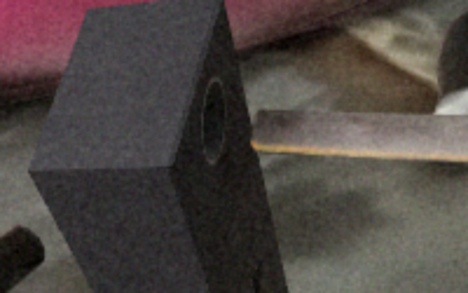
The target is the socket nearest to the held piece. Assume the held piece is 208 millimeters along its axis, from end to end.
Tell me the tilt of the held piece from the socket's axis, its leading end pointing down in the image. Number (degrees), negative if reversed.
-5
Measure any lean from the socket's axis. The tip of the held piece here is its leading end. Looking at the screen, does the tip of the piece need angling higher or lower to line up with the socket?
Lower
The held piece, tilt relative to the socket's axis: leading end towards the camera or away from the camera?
towards
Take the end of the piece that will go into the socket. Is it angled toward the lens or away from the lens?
Toward the lens
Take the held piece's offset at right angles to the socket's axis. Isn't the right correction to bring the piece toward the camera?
Yes
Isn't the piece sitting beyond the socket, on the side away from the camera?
Yes
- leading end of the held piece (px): [250, 130]
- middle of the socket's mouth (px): [214, 121]
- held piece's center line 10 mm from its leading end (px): [342, 135]
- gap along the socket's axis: 3.8 mm
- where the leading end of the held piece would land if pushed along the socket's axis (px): [218, 132]
